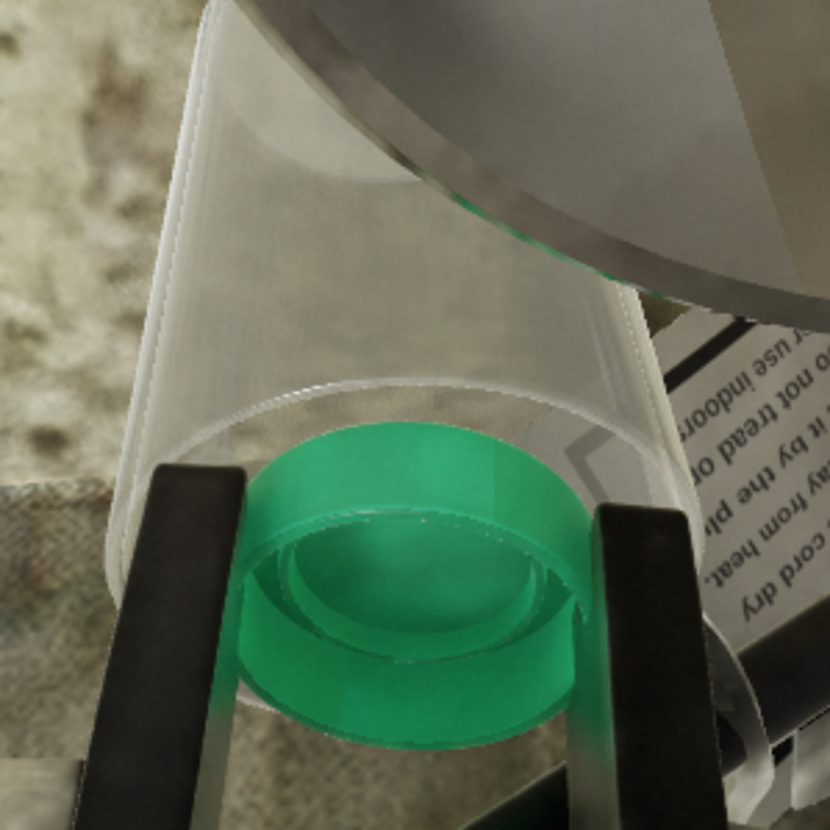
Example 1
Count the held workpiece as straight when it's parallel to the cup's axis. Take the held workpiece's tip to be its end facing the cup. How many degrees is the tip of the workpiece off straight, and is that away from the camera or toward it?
5°, away from the camera
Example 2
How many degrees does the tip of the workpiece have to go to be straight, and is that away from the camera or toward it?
5°, toward the camera
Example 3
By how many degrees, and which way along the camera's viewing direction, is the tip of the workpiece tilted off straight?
5° away from the camera
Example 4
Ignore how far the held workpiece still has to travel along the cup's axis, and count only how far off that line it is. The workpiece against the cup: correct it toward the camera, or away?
away
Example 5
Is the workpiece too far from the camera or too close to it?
Too close to the camera, by 10.8 mm.
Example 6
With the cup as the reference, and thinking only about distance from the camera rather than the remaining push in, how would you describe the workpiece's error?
Closer to the camera than the target
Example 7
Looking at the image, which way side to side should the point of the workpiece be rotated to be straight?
Left
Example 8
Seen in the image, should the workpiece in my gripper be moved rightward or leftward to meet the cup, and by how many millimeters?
Leftward, 0.9 mm
